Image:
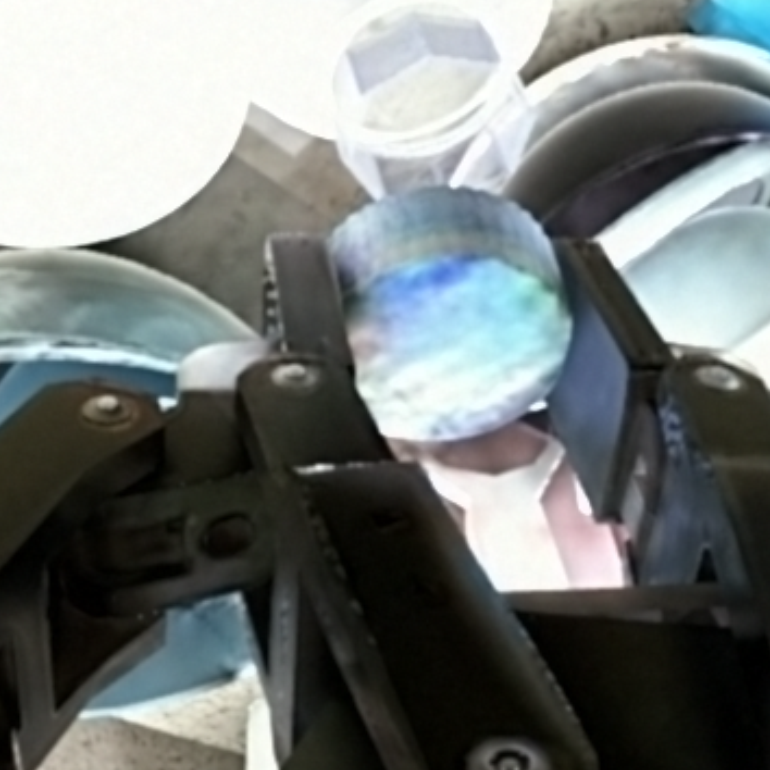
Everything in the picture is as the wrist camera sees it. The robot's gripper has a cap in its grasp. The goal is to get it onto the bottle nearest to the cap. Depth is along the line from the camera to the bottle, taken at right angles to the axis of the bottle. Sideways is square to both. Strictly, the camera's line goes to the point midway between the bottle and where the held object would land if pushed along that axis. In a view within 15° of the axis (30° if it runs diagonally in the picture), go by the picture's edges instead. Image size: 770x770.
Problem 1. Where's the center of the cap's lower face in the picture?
(433, 283)
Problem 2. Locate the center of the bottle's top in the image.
(439, 136)
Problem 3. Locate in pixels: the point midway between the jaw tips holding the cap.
(429, 303)
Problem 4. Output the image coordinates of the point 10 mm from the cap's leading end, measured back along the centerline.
(443, 333)
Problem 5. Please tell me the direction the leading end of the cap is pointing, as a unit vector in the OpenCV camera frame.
[0.01, -0.66, 0.75]
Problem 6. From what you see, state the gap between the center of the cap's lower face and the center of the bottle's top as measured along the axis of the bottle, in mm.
16.7
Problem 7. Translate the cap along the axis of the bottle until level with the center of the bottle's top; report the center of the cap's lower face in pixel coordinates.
(407, 201)
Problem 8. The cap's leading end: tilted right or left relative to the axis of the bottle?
right
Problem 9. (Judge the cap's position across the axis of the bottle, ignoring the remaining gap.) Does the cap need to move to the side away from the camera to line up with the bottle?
No
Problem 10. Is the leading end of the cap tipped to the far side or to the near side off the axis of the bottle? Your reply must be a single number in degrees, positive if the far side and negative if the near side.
6
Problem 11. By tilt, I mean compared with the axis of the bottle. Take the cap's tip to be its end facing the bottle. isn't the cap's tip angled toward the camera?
no
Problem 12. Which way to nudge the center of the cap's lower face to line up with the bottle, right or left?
right
